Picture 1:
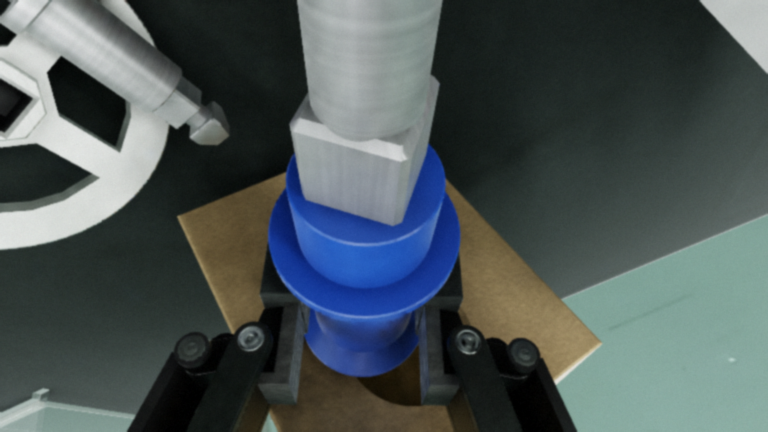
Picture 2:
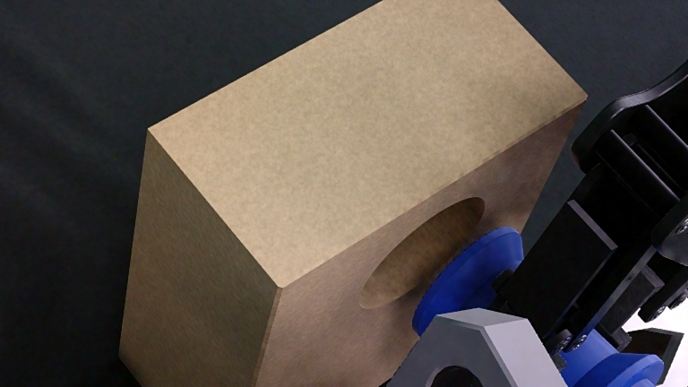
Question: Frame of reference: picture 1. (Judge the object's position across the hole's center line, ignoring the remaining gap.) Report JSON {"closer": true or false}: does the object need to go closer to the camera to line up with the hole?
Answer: {"closer": true}
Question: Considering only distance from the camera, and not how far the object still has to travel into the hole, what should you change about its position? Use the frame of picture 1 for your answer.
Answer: Move it closer to the camera
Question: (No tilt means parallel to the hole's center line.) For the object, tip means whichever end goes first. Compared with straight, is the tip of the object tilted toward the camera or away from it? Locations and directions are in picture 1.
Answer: The tip is tilted 5° away from the camera.
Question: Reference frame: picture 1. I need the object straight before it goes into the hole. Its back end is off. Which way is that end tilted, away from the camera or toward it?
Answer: Toward the camera.
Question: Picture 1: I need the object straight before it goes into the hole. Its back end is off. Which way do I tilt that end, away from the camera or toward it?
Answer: Away from the camera.
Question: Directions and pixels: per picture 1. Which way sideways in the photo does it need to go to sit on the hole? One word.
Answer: right
